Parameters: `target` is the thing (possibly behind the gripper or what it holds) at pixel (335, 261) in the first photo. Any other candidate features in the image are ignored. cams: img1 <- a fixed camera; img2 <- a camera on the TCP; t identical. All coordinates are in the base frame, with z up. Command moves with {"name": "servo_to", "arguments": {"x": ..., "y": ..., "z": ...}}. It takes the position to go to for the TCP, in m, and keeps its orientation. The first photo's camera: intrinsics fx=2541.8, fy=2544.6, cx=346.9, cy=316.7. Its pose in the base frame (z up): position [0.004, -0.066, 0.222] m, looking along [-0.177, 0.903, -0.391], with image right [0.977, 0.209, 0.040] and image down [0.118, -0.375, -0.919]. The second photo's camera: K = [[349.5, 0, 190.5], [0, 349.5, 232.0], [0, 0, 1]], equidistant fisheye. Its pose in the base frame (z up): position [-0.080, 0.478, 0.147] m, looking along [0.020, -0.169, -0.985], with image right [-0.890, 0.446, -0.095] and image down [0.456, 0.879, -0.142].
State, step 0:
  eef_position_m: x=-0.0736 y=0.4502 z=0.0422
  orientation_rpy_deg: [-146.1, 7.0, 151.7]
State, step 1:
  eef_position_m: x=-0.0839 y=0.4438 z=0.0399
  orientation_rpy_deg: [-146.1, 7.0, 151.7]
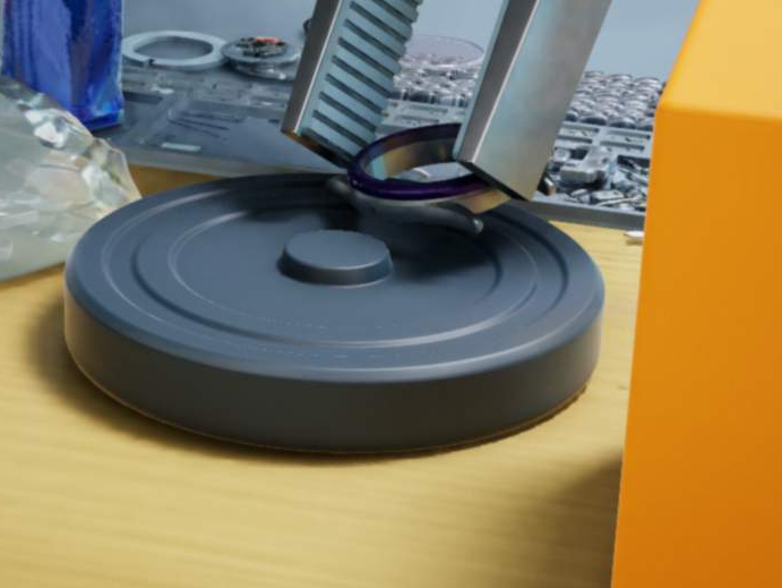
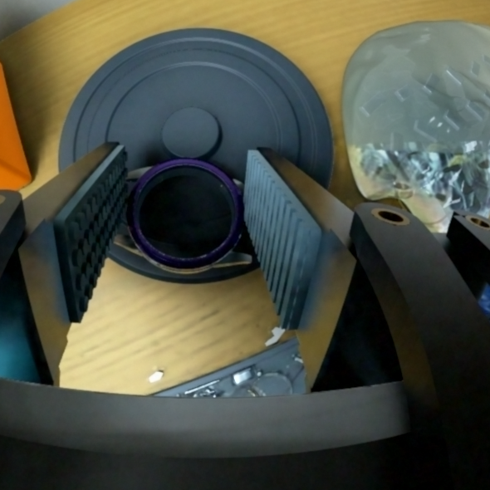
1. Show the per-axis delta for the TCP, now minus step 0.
x=-0.0103 y=-0.0064 z=-0.0023
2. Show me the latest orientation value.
[-146.1, 7.0, 151.7]
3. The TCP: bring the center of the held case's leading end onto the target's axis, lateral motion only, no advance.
{"name": "servo_to", "arguments": {"x": -0.1004, "y": 0.4137, "z": 0.0399}}
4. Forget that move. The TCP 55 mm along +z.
{"name": "servo_to", "arguments": {"x": -0.0839, "y": 0.4438, "z": 0.0949}}
